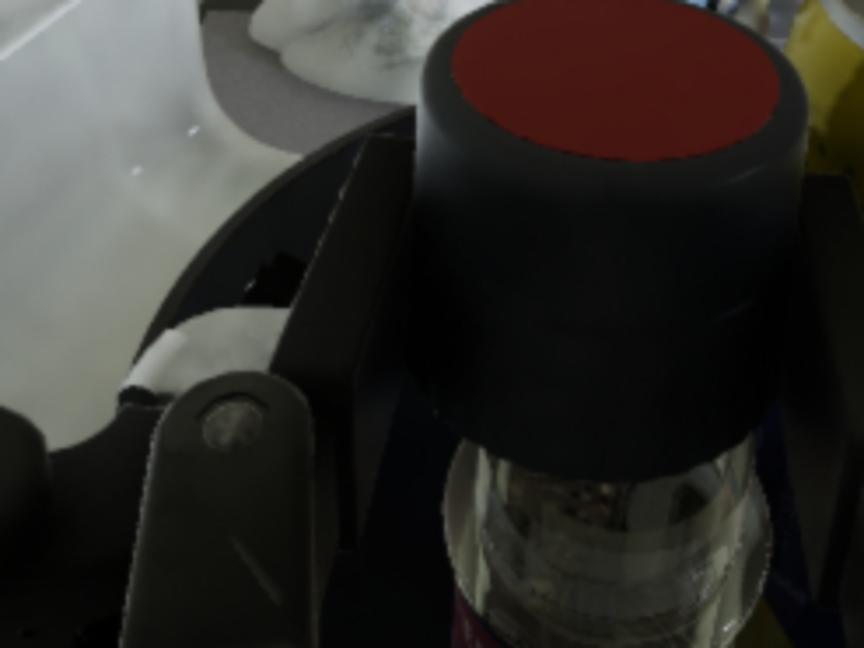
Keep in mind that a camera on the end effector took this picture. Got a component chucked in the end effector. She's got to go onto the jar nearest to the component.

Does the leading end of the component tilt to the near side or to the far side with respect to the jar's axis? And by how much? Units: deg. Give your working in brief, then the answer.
Leading end at [592, 321]
30 mm back along its center line: [612, 96]
If it were straight, that would be at [616, 100]
The difference has a component of 3.3 px to the far side
At about 5.18 px/mm, that's 3.3 / 5.18 = 0.6 mm
Its top leans asin(0.6 / 30) = 1° that way, so its leading end points to the near side
=> Near side, 1°
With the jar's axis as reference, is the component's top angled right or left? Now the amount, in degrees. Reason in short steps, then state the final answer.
Leading end at [592, 321]
30 mm back along its center line: [612, 96]
If it were straight, that would be at [616, 100]
The difference has a component of 4.1 px left
At about 9.52 px/mm, that's 4.1 / 9.52 = 0.4 mm
Its top leans asin(0.4 / 30) = 1° that way, so its leading end points right
=> Left, 1°
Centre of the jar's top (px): [617, 424]
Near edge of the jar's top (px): [605, 551]
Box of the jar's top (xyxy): [479, 323, 754, 552]
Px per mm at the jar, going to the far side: 6.8
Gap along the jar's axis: 15.3 mm
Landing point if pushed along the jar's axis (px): [581, 419]
